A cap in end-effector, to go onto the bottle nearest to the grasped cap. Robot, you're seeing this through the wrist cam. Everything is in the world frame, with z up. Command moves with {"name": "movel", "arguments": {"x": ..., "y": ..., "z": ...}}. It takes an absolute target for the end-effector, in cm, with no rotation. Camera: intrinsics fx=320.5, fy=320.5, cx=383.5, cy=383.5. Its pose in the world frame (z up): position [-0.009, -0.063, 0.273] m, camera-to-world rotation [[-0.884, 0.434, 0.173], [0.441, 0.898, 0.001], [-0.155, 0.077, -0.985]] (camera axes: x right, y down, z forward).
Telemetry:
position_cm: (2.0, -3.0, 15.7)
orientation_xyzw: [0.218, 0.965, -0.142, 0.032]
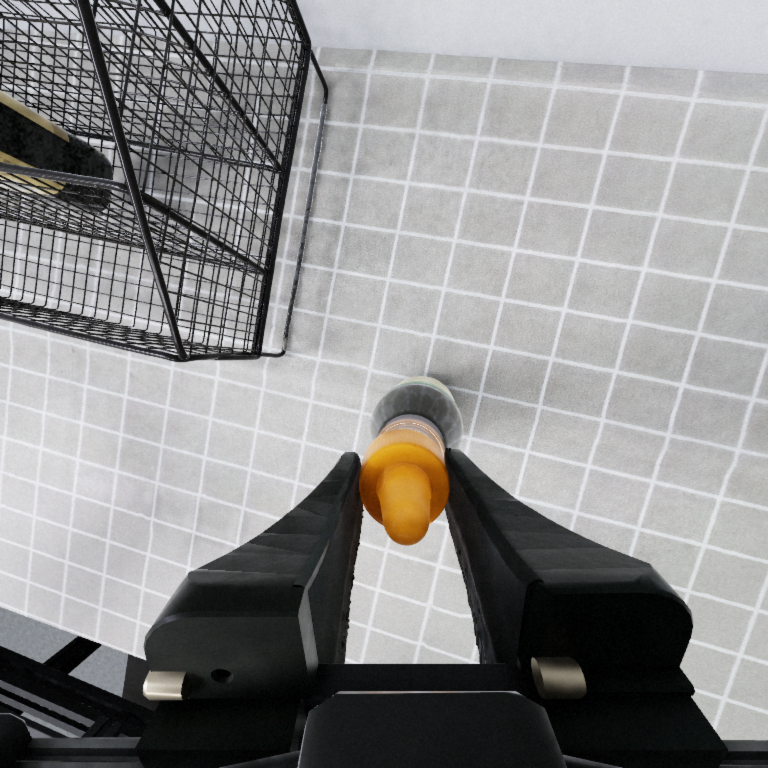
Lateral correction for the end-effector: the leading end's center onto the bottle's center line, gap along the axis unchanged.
{"name": "movel", "arguments": {"x": 2.0, "y": -3.0, "z": 15.7}}
